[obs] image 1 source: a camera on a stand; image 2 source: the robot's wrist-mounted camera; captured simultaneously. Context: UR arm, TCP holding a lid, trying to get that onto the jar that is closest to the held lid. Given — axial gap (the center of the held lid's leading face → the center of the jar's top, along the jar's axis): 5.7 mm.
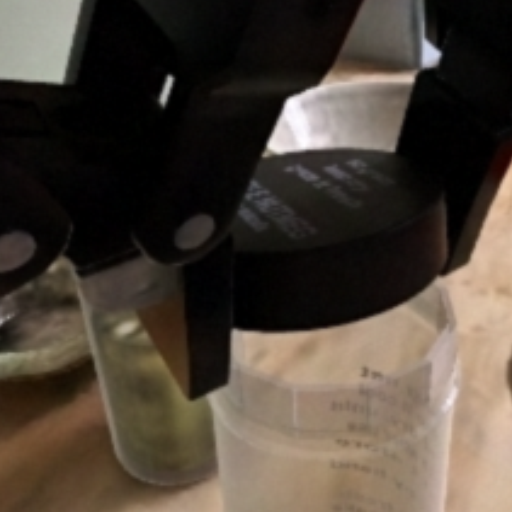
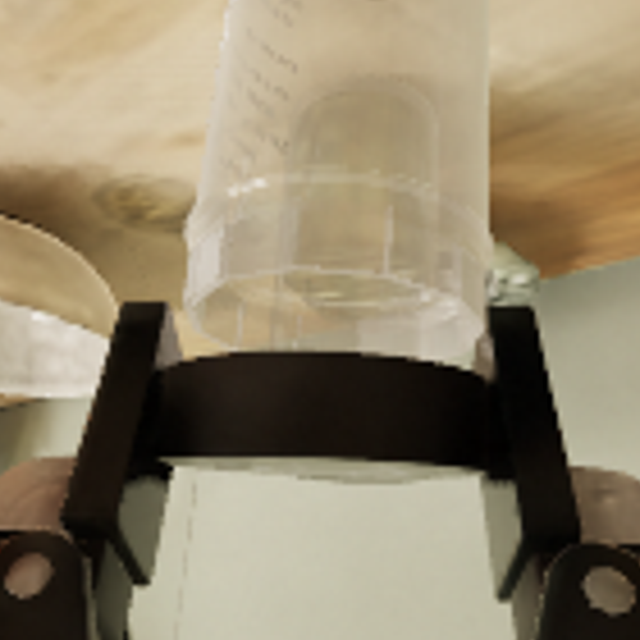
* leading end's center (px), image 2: (325, 383)

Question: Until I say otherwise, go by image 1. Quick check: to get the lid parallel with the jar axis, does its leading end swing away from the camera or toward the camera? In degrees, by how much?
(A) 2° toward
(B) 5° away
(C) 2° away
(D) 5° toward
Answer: B

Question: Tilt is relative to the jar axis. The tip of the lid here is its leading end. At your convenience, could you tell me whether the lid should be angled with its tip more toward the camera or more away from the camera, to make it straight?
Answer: Away
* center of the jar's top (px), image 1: (332, 306)
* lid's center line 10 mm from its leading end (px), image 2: (323, 447)
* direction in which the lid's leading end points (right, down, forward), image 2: [0.04, -0.97, 0.24]
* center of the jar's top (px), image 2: (331, 330)
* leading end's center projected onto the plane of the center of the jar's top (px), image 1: (310, 284)
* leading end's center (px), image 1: (308, 258)
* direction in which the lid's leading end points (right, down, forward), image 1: [0.11, 0.93, 0.36]
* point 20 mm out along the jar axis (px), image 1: (328, 206)
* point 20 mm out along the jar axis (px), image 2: (323, 464)

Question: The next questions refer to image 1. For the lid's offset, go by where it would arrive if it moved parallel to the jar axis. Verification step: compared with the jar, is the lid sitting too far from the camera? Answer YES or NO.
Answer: YES
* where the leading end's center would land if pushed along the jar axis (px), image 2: (327, 348)
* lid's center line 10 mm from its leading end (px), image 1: (302, 208)
